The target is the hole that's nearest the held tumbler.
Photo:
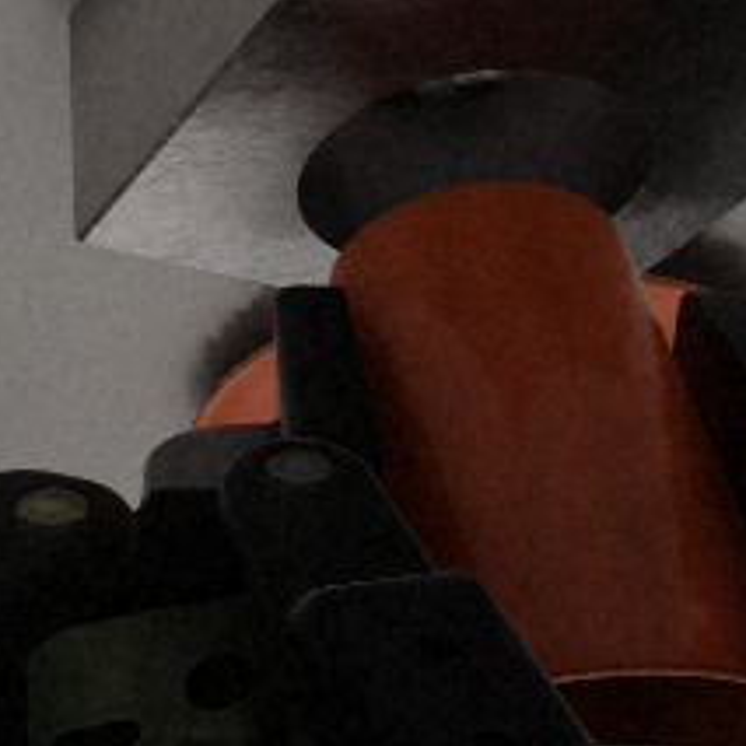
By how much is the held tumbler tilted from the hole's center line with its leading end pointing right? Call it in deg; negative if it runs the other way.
-1.5
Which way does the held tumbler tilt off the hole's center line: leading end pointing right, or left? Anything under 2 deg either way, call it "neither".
neither
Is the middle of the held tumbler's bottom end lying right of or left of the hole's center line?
left
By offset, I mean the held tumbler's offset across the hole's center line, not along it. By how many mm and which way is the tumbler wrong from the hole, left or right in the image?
1.6 mm left
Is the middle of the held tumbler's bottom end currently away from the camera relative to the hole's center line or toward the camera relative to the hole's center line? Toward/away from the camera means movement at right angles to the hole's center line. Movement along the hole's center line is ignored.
away
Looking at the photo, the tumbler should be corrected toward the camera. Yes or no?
Yes
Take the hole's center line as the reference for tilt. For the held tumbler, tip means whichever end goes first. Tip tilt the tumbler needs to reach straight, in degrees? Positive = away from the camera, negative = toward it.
-5.7°
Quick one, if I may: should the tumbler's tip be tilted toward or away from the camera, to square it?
Toward
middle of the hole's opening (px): (473, 179)
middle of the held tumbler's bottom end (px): (473, 271)
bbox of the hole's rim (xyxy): [296, 70, 653, 271]
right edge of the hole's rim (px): (654, 147)
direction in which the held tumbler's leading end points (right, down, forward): [-0.06, -0.79, 0.61]
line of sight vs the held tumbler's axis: 54.3 deg
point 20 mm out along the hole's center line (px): (504, 348)
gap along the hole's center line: 9.0 mm
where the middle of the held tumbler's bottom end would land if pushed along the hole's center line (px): (461, 198)
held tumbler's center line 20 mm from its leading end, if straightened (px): (504, 448)
